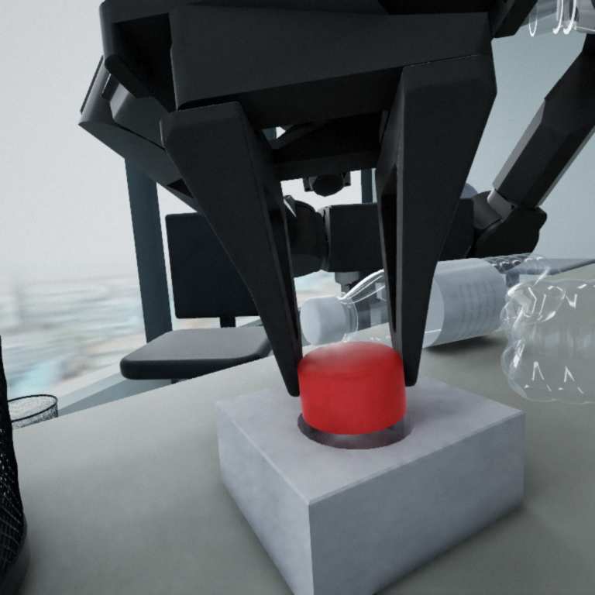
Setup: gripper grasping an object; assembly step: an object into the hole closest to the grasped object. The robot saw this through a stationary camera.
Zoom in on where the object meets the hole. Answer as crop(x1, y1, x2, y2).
crop(220, 300, 450, 530)
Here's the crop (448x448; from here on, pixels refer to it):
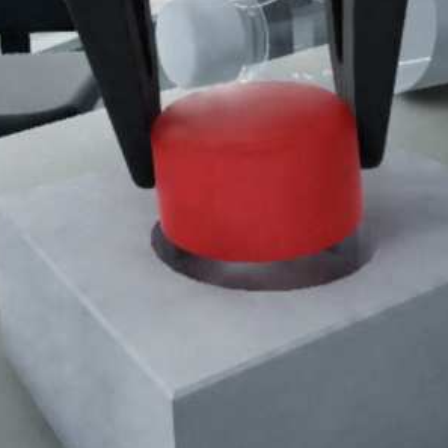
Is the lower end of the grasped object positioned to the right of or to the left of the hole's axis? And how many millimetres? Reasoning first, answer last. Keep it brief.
Lower end at [260, 209], hole at [262, 232]
Gap along the axis ≈ 3.3 mm
Pushed straight in, it lands at [260, 230]
Its miss has a component of 1.4 px to the left
Scale that way ≈ 6.72 px/mm
Offset = 1.4 / 6.72 = 0.2 mm
=> 0.2 mm left
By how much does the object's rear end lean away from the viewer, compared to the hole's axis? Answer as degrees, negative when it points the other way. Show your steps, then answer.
Lower end at [260, 209]
10 mm back along its center line: [253, 146]
If it were straight, that would be at [257, 146]
The difference has a component of 0.7 px toward the viewer
At about 2.34 px/mm, that's 0.7 / 2.34 = 0.3 mm
Its rear end leans asin(0.3 / 10) = 2° that way, so its lower end points away from the viewer
=> -2
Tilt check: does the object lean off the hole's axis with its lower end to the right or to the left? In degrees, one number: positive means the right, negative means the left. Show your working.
Lower end at [260, 209]
10 mm back along its center line: [253, 146]
If it were straight, that would be at [257, 146]
The difference has a component of 4.0 px to the left
At about 6.82 px/mm, that's 4.0 / 6.82 = 0.6 mm
Its rear end leans asin(0.6 / 10) = 3° that way, so its lower end points to the right
=> 3
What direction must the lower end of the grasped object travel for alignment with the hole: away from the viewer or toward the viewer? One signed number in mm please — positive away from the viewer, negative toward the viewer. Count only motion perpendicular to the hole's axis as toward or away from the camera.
-0.6
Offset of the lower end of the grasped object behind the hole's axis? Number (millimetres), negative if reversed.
0.6
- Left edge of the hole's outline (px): [150, 232]
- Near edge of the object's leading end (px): [262, 262]
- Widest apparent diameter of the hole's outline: 228 px
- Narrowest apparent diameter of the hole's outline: 104 px
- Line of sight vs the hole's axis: 64°
